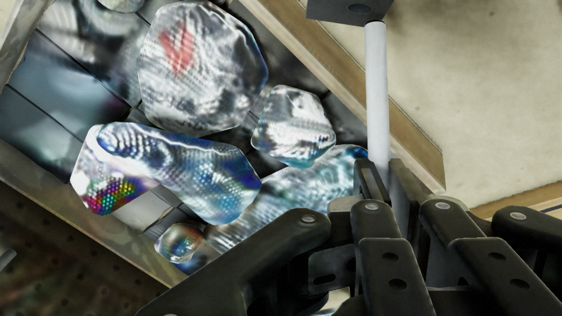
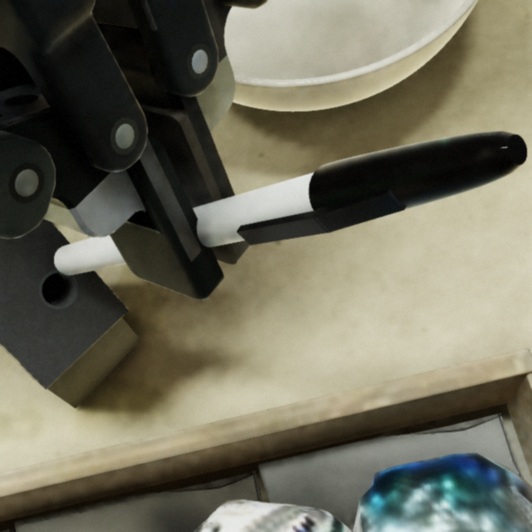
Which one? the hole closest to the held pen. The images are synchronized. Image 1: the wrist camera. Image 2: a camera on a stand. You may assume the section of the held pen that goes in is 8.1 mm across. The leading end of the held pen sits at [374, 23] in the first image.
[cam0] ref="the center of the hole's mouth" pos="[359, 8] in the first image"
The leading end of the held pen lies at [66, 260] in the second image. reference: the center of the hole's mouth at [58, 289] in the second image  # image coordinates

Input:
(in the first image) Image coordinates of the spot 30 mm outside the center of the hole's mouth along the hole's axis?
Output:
[348, 81]
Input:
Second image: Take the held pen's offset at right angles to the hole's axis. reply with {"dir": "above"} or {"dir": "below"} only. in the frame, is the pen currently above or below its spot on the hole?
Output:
{"dir": "above"}
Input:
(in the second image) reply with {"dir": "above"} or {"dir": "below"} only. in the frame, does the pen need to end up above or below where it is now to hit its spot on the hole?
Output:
{"dir": "below"}
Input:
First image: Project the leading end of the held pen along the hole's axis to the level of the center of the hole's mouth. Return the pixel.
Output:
[377, 4]
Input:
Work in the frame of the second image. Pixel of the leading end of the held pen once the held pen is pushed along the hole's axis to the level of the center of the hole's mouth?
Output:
[60, 259]
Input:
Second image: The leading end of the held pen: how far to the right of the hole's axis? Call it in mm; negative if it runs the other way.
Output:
0.5
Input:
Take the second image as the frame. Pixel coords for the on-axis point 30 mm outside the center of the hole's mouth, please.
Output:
[89, 299]
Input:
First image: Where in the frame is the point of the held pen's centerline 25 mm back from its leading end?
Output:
[376, 86]
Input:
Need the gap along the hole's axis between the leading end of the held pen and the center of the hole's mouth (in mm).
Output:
7.4 mm
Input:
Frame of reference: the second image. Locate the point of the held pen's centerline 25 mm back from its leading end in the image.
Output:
[103, 251]
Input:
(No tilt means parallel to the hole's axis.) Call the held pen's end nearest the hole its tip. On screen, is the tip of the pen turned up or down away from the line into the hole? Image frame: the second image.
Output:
down
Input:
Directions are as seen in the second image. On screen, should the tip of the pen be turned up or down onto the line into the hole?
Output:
up
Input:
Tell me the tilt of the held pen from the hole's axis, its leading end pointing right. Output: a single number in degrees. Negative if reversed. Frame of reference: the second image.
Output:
-6
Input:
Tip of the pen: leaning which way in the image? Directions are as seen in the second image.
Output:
Left
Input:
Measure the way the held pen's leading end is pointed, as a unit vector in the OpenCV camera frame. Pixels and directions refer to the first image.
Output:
[-0.01, -0.99, 0.10]
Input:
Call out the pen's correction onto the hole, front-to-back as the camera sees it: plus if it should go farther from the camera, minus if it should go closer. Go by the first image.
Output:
+5.3 mm
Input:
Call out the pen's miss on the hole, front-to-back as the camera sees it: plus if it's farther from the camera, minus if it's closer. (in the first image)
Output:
-5.3 mm
